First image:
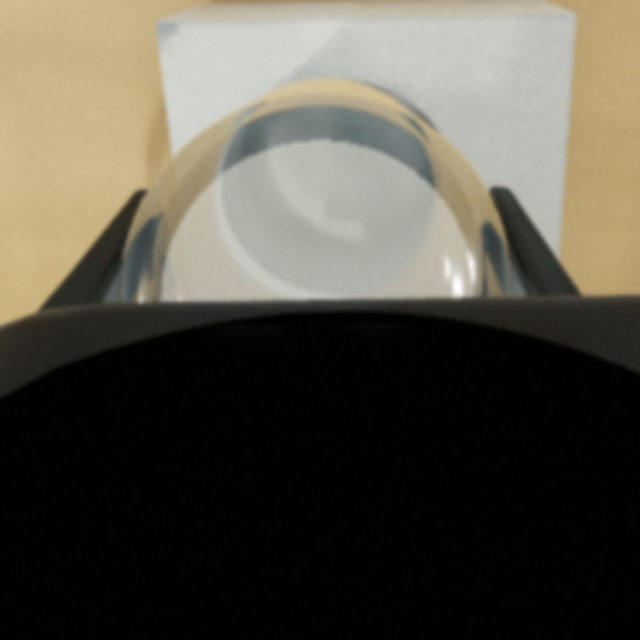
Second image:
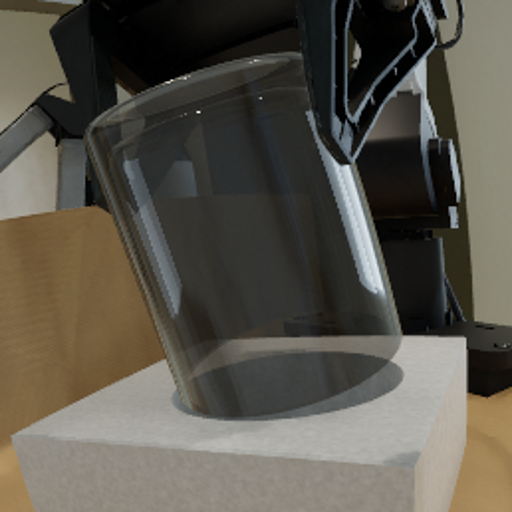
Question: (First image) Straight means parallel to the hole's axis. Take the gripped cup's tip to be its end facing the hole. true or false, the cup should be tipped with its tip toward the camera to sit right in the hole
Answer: true
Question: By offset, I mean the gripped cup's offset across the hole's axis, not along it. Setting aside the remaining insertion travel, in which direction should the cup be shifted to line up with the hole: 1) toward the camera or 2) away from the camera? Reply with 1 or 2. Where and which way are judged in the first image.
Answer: 2
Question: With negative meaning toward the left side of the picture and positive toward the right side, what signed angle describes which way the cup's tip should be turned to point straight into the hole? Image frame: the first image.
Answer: +2°
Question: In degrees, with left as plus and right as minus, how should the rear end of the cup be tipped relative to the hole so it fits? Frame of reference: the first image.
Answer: +2°
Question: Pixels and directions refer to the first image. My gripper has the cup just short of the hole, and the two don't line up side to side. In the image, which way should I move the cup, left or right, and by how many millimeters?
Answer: Right, 3.8 mm
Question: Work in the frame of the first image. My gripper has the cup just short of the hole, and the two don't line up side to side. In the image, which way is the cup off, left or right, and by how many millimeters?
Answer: Left, 3.8 mm
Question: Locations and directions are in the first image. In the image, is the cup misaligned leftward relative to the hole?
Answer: Yes
